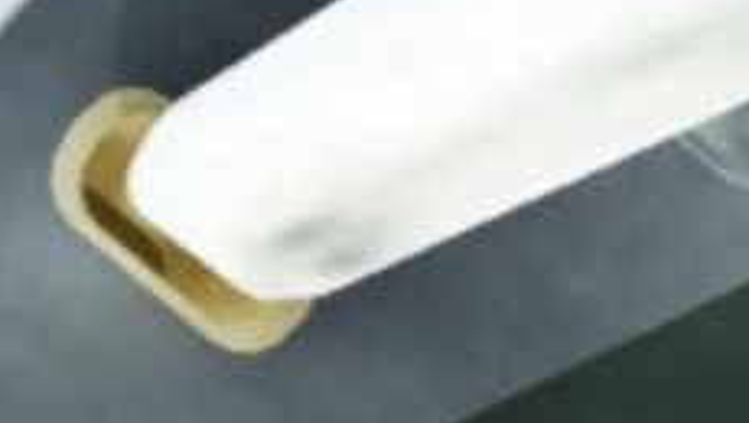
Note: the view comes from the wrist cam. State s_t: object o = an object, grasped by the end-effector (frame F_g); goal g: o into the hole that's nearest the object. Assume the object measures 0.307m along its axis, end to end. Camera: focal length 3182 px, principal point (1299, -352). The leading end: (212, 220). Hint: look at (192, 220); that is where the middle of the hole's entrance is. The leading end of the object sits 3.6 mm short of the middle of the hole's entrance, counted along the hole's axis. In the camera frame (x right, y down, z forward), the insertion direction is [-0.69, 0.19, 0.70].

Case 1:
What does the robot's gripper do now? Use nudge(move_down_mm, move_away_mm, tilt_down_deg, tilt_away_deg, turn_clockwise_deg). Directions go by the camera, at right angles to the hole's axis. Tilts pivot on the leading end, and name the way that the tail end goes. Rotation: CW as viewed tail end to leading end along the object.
nudge(-0.2, -0.1, 9, 4, 0)
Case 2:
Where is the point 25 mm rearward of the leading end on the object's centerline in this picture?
(333, 153)
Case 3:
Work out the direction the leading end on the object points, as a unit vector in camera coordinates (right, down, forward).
[-0.61, 0.33, 0.72]
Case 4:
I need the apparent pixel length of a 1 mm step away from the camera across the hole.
11.7
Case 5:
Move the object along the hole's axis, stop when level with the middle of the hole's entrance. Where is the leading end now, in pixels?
(193, 222)
